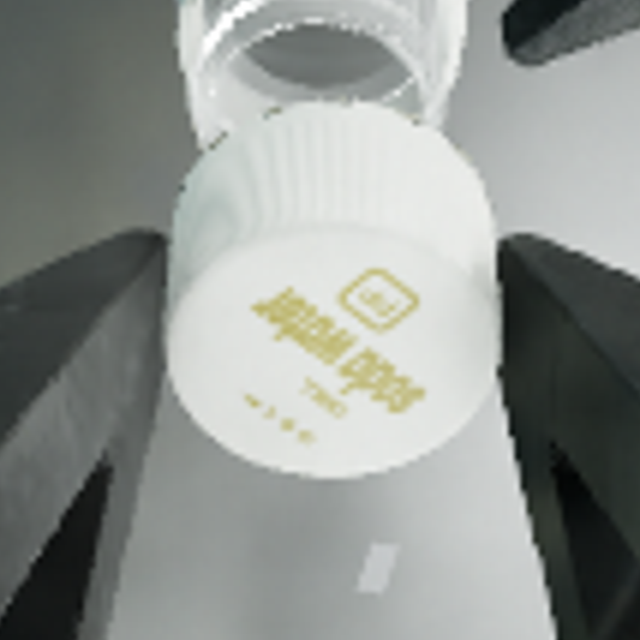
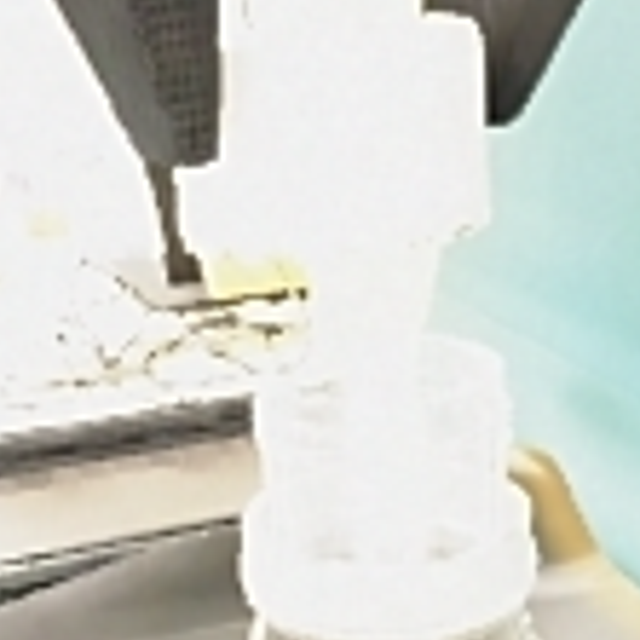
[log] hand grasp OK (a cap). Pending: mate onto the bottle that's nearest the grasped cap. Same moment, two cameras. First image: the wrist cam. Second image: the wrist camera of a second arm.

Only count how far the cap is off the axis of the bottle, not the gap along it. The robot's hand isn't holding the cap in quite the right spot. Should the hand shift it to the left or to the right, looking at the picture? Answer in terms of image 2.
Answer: It should shift it to the right.
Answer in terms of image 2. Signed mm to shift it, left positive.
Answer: -3.7 mm
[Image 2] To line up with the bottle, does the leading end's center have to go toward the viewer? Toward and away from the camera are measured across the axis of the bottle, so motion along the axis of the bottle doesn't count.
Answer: Yes
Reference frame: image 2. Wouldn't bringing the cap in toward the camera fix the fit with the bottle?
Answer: Yes
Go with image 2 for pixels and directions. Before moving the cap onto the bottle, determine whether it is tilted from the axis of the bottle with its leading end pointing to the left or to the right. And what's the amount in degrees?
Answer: 1.2° right
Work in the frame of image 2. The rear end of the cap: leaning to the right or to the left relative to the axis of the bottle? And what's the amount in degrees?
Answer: 1.2° left
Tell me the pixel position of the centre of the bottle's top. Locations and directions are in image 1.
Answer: (317, 120)
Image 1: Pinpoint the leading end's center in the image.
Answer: (333, 233)
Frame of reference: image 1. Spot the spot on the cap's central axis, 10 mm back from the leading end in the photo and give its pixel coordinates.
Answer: (333, 298)
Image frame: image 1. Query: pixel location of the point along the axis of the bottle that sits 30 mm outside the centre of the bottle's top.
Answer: (311, 301)
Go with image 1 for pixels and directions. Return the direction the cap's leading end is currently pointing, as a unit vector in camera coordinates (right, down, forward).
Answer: [-0.05, -0.55, 0.83]
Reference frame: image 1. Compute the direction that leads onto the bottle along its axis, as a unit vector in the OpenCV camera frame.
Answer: [-0.04, -0.53, 0.85]
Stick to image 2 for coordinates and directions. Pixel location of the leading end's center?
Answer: (335, 228)
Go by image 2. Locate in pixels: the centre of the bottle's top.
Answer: (380, 367)
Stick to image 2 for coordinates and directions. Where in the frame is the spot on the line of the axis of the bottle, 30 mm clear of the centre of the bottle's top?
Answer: (365, 52)
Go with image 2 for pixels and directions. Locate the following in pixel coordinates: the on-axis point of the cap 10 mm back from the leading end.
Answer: (327, 123)
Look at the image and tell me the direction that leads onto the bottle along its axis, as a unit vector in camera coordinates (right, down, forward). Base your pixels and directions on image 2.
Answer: [0.06, 0.89, 0.44]
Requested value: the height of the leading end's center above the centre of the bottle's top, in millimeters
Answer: 13.6
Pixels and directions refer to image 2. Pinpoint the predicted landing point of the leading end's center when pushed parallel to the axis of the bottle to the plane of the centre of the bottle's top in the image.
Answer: (343, 362)
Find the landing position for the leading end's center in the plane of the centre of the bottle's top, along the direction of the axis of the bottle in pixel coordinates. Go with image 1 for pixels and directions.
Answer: (334, 156)
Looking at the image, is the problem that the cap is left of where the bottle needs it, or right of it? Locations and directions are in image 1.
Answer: It's right of it.
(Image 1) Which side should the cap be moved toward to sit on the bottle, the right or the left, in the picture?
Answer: left
